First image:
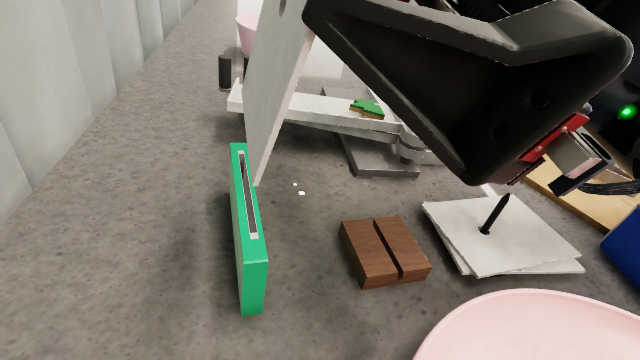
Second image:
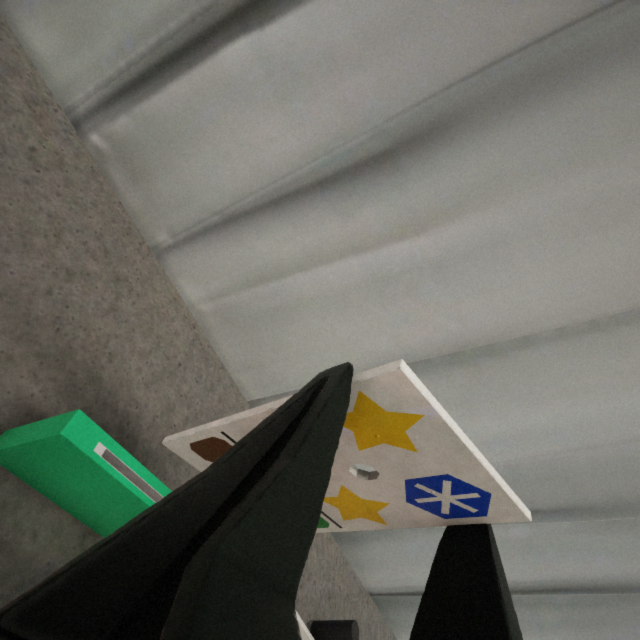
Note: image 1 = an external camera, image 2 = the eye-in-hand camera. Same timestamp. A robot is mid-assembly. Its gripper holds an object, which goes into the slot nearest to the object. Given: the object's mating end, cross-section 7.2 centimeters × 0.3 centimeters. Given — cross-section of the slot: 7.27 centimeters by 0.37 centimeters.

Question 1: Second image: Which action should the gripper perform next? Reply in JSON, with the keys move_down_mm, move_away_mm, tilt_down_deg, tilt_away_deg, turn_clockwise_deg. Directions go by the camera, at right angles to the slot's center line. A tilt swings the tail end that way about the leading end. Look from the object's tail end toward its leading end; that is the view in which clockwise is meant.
{"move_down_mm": 0.2, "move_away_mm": -0.1, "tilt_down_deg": 0, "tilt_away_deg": 15, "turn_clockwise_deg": 0}
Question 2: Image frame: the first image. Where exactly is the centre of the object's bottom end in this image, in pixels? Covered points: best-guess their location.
(248, 133)
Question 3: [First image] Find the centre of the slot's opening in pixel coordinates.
(246, 187)
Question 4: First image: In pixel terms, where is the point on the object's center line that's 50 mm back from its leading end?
(273, 47)
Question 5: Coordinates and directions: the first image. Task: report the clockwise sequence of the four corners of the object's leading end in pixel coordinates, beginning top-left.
(241, 91), (246, 92), (257, 186), (251, 185)
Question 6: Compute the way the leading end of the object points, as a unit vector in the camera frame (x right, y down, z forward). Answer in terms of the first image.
[-0.37, 0.63, 0.69]
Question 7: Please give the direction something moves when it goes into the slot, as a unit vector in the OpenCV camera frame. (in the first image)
[-0.17, 0.78, 0.60]
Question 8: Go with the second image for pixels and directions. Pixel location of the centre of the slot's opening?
(161, 501)
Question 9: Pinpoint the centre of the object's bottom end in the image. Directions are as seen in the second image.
(230, 489)
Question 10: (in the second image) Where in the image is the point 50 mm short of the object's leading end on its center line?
(322, 474)
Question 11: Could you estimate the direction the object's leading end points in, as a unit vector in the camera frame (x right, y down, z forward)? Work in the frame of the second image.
[-0.74, 0.34, 0.58]
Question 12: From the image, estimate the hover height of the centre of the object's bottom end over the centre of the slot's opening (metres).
0.0378 m
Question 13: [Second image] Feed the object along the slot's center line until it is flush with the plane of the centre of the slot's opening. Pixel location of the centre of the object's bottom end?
(161, 500)
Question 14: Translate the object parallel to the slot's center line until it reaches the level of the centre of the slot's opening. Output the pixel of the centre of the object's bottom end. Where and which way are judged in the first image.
(246, 187)
